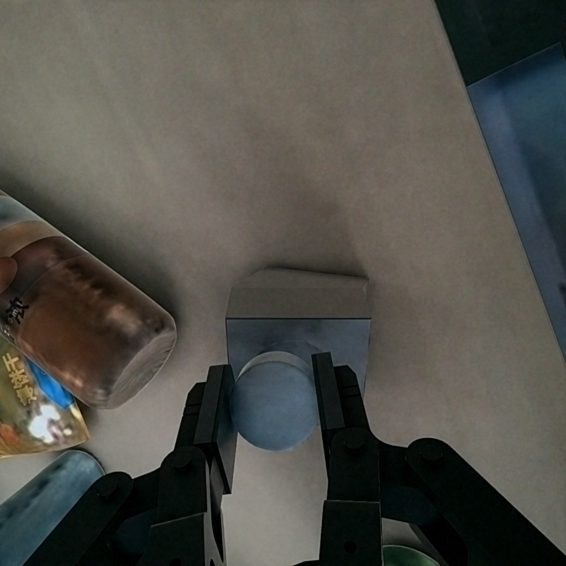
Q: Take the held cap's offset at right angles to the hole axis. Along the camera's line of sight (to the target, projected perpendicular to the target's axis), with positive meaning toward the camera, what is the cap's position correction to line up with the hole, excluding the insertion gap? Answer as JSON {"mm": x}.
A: {"mm": -9.6}
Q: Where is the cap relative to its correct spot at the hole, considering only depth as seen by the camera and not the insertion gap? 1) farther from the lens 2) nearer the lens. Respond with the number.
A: 2
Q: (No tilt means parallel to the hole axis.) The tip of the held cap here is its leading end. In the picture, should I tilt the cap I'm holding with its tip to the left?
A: Yes
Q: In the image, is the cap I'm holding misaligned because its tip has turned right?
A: Yes
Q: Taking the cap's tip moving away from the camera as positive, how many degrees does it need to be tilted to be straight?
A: -23.1°
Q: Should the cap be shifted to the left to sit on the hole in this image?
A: No
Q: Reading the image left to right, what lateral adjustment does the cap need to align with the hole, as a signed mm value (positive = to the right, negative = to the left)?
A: +5.3 mm
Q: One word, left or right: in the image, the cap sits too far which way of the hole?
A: left
